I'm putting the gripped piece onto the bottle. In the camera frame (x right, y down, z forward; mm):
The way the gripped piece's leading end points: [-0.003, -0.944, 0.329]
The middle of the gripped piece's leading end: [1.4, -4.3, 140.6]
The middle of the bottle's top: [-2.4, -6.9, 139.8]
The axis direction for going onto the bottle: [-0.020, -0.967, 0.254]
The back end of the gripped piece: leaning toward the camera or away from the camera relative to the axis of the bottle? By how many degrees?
4.5 deg toward
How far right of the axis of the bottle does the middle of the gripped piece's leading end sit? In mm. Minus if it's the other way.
+3.7
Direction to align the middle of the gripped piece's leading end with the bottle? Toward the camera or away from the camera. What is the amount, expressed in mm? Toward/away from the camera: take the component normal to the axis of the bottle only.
1.5 mm toward
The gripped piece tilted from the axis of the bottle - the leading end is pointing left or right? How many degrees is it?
1.0 deg right
